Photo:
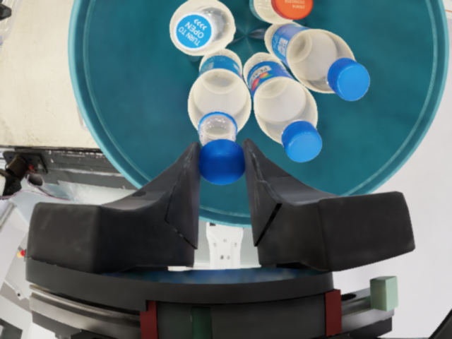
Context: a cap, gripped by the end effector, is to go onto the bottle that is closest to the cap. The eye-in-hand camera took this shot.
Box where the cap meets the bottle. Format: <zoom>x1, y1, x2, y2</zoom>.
<zoom>180, 100, 280, 200</zoom>
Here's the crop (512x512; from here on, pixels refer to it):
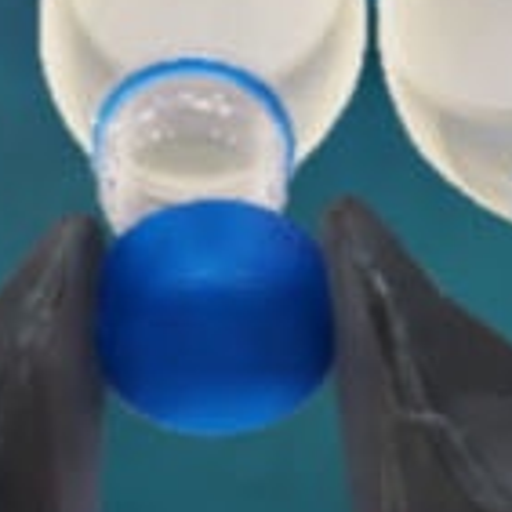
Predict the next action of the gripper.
Swing the cap's rear end 4 degrees to the near side, pivoting on its leading end. Shift the cap 3.5 mm left and 2.4 mm to the near side. Then slide it straight on.
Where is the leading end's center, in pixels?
(214, 291)
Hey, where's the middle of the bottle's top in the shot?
(191, 200)
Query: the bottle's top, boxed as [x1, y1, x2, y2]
[103, 124, 277, 270]
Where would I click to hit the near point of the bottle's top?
(192, 123)
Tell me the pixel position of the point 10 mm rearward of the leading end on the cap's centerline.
(216, 345)
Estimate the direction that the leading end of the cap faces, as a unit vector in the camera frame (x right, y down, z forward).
[-0.04, -0.70, 0.71]
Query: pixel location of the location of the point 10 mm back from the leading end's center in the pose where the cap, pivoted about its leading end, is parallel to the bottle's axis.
(213, 341)
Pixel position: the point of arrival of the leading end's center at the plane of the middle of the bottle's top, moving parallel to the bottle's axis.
(215, 215)
